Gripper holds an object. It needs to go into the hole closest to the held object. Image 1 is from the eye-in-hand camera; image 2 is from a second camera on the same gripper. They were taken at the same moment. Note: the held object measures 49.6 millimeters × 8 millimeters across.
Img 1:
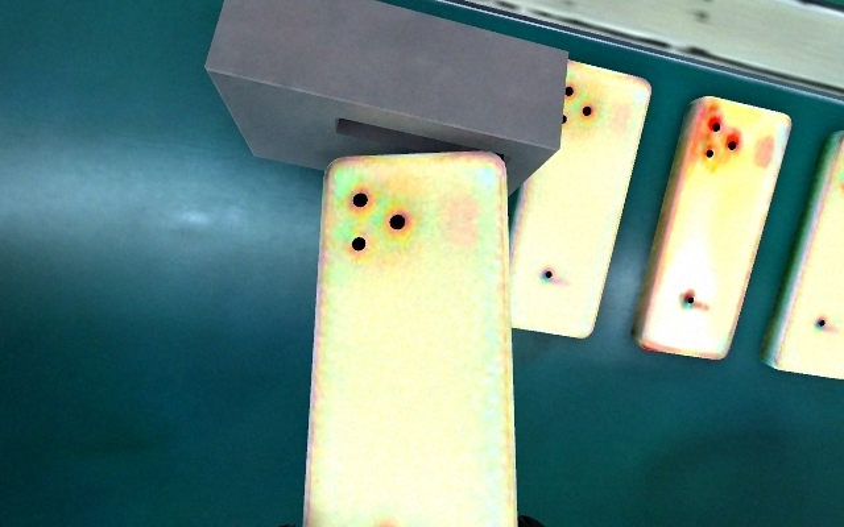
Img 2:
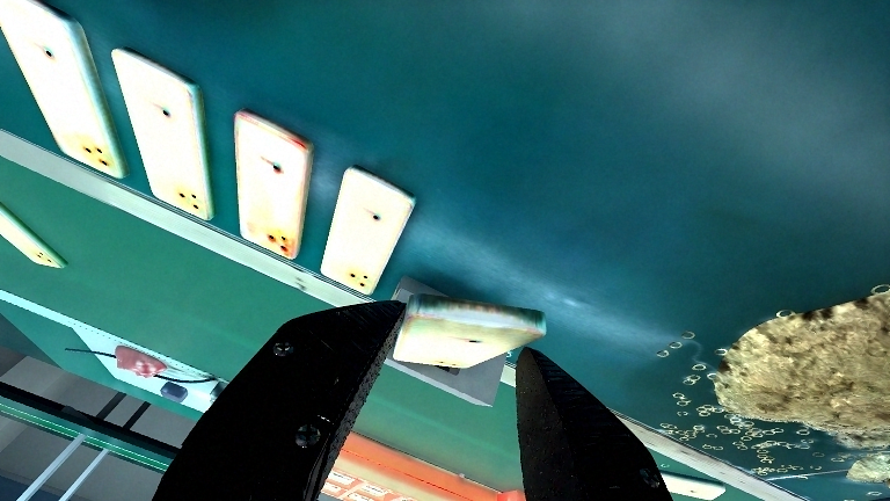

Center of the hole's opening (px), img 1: (423, 144)
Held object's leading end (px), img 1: (414, 157)
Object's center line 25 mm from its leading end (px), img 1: (412, 245)
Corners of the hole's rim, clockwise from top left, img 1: (334, 116), (513, 156), (502, 169), (336, 132)
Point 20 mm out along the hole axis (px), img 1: (413, 210)
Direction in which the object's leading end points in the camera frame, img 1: [0.01, -0.98, 0.19]
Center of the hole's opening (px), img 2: (426, 354)
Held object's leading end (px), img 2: (430, 358)
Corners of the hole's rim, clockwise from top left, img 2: (395, 333), (461, 363), (457, 376), (390, 345)
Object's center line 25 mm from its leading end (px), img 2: (436, 353)
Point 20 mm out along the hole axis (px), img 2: (435, 352)
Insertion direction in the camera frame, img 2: [-0.31, 0.35, 0.88]
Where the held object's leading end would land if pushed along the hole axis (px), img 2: (428, 358)
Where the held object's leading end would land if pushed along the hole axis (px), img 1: (417, 139)
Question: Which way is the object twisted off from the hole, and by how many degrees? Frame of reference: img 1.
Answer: Counterclockwise, 16°
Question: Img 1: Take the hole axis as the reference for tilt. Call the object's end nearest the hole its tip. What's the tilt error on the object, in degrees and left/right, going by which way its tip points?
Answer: 8° left
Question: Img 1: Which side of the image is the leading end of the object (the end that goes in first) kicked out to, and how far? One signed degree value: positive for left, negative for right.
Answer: 8°
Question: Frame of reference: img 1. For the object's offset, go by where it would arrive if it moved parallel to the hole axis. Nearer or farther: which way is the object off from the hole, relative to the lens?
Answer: Nearer
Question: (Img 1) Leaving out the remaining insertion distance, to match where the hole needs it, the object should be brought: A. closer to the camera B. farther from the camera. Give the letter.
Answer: B
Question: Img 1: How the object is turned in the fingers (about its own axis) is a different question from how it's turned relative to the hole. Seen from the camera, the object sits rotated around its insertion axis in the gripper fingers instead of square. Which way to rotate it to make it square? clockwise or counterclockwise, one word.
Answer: clockwise
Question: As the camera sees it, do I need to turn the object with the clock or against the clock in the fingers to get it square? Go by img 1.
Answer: with
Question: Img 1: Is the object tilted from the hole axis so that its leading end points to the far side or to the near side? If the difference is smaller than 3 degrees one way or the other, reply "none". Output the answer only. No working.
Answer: none
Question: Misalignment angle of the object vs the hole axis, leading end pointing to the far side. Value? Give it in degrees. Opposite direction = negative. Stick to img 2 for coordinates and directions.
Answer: 7
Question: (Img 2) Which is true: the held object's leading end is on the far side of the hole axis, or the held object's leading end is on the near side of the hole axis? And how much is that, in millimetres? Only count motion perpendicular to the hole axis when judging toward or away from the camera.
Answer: 0.6 mm to the far side
